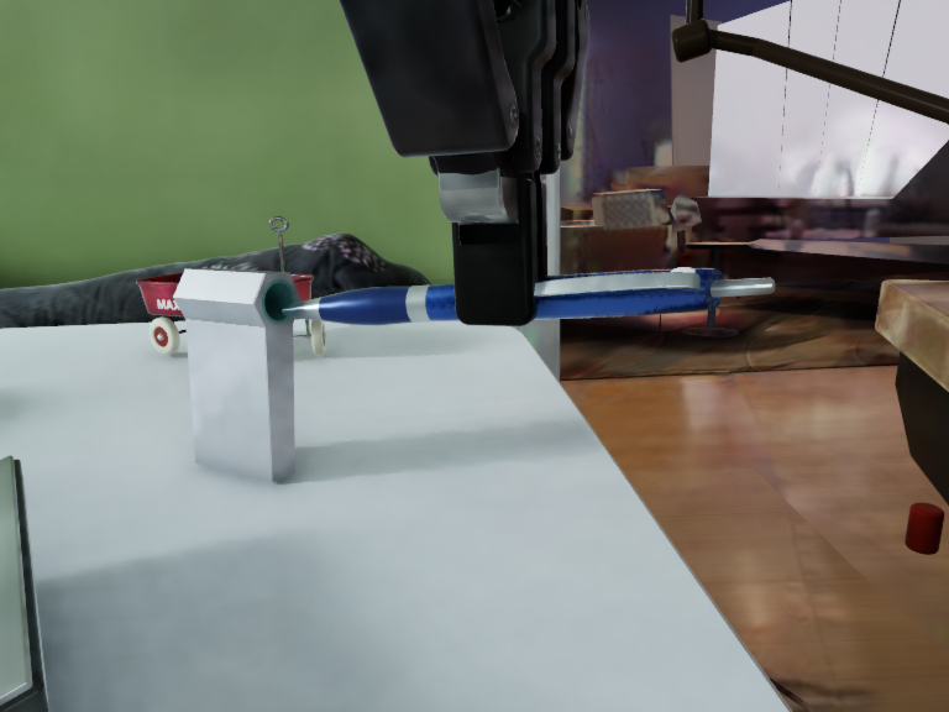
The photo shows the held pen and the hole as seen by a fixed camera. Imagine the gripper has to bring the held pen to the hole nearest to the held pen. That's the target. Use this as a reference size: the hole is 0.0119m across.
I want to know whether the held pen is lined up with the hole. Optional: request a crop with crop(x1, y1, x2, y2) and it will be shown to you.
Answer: crop(230, 230, 370, 370)
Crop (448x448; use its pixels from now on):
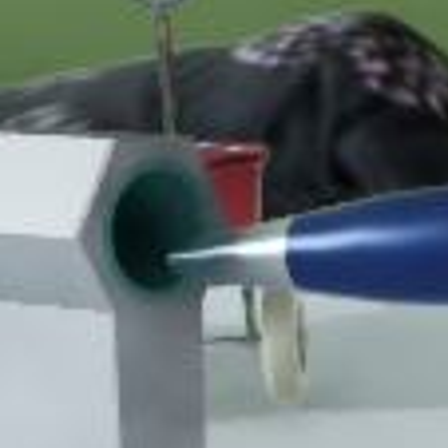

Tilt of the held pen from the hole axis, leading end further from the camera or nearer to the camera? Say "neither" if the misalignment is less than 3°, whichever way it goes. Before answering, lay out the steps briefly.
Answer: If it were straight, the held pen would be seen about 46° from end-on
It's seen about 54° from end-on
Its back end leans 54 - 46 = 8° further from the camera, so its leading end points nearer to the camera
=> Nearer

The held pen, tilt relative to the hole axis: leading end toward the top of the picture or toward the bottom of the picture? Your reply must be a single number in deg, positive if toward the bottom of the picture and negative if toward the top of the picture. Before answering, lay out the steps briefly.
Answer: Leading end at [176, 260]
20 mm back along its center line: [352, 251]
If it were straight, that would be at [335, 274]
The difference has a component of 24.9 px toward the top of the picture
At about 10.62 px/mm, that's 24.9 / 10.62 = 2.3 mm
Its back end leans asin(2.3 / 20) = 7° that way, so its leading end points toward the bottom of the picture
=> 7
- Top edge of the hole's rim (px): [161, 169]
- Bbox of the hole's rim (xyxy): [111, 169, 201, 292]
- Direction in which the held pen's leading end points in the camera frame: [-0.94, 0.02, 0.35]

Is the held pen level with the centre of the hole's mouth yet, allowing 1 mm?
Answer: Yes
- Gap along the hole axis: 0.5 mm
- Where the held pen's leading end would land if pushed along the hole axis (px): [172, 260]
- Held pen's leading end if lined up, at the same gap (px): [161, 231]
